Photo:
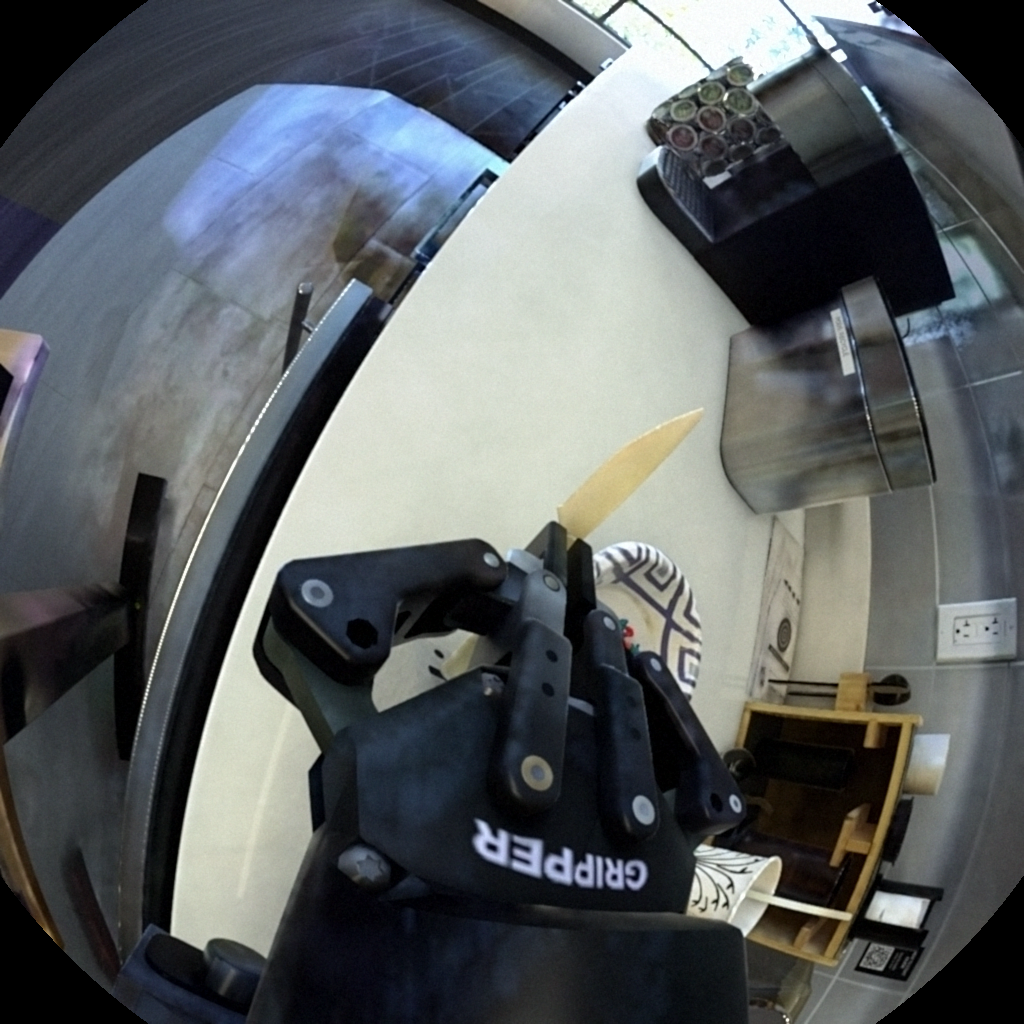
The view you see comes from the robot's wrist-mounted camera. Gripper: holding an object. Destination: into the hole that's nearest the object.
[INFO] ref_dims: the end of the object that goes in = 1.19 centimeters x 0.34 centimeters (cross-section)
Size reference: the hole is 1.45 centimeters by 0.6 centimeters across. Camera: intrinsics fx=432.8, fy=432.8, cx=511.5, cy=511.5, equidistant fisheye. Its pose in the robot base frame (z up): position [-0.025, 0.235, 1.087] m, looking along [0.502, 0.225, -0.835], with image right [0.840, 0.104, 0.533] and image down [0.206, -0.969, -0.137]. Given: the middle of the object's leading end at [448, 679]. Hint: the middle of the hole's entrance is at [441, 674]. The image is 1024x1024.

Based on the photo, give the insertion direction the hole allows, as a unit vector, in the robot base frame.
[-0.31, -0.76, -0.57]

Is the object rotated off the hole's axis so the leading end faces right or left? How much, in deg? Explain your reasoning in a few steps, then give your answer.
Leading end at [448, 679]
50 mm back along its center line: [519, 600]
If it were straight, that would be at [523, 599]
The difference has a component of 3.1 px left
At about 2.55 px/mm, that's 3.1 / 2.55 = 1.2 mm
Its back end leans asin(1.2 / 50) = 1° that way, so its leading end points right
=> Right, 1 degree

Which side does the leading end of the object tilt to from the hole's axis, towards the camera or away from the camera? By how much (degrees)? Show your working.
Leading end at [448, 679]
50 mm back along its center line: [519, 600]
If it were straight, that would be at [523, 599]
The difference has a component of 3.0 px towards the camera
At about 0.71 px/mm, that's 3.0 / 0.71 = 4.2 mm
Its back end leans asin(4.2 / 50) = 5° that way, so its leading end points away from the camera
=> Away, 5 degrees

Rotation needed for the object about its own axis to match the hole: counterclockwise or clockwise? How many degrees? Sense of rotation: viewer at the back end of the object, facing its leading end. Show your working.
Across its leading end, its midline runs from [438, 672] to [457, 685]
Matched to the hole, that would run from [438, 675] to [458, 683]
So it's rolled about 19° clockwise
=> Counterclockwise, 19 degrees

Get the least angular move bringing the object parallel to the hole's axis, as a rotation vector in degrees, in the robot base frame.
[-2, 3, -3]

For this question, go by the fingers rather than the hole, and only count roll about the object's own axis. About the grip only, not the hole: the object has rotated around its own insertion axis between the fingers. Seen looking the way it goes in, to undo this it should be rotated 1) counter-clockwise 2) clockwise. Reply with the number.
1

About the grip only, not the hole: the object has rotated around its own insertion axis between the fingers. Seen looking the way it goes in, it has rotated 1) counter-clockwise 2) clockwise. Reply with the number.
2

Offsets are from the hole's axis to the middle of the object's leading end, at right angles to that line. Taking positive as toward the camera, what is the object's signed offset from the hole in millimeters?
+3.6 mm

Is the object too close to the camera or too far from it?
Too close

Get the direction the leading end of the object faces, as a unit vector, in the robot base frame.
[-0.24, -0.75, -0.61]
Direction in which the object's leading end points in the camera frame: [-0.61, 0.76, 0.22]
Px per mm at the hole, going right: 2.3
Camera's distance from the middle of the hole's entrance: 19.7 cm
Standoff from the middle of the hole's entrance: 2.8 mm
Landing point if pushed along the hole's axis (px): [444, 683]
